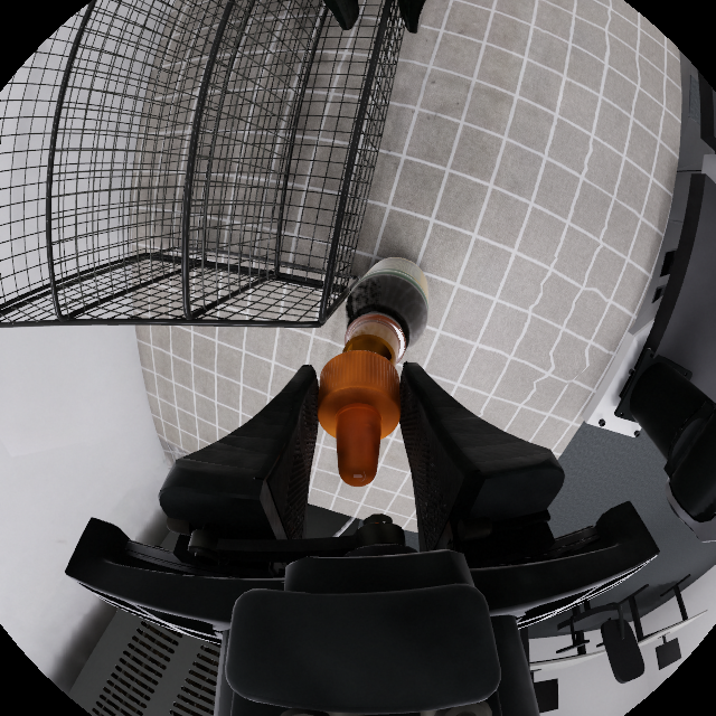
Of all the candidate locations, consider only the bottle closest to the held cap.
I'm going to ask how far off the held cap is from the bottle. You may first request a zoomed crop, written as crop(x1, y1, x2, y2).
crop(210, 280, 450, 520)
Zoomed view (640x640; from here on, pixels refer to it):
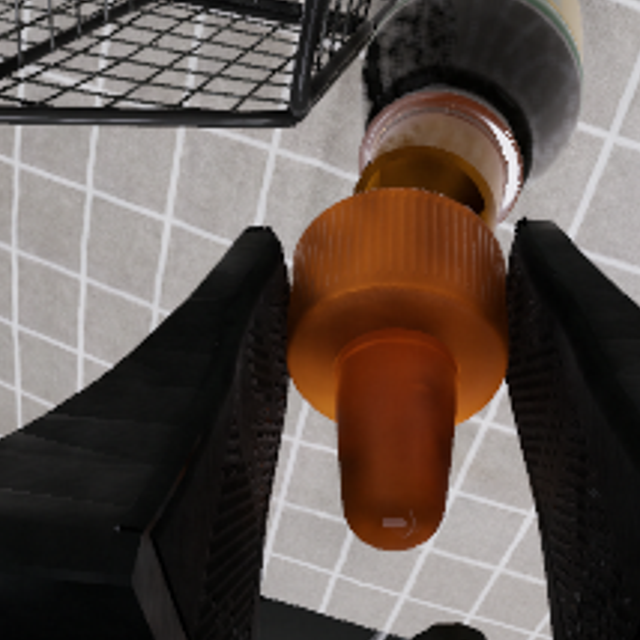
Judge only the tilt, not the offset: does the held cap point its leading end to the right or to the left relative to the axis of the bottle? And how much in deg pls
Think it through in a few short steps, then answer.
Leading end at [398, 274]
30 mm back along its center line: [394, 430]
If it were straight, that would be at [349, 400]
The difference has a component of 52.6 px to the right
At about 8.32 px/mm, that's 52.6 / 8.32 = 6.3 mm
Its rear end leans asin(6.3 / 30) = 12° that way, so its leading end points to the left
Answer: Left, 12 degrees
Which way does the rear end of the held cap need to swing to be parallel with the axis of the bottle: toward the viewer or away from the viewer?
Toward
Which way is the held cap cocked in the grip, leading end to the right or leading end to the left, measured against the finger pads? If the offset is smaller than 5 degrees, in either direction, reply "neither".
neither
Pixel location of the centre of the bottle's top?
[423, 213]
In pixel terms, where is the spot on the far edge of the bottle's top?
[400, 272]
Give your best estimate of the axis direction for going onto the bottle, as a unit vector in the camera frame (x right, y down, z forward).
[0.20, -0.44, 0.88]
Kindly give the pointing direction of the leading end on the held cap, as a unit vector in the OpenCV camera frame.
[0.02, -0.58, 0.82]
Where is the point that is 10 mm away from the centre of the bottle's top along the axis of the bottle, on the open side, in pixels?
[412, 241]
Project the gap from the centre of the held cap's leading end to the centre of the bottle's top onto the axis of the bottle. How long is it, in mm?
20.1 mm
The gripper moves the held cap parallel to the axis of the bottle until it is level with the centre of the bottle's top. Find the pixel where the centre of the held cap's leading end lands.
[421, 214]
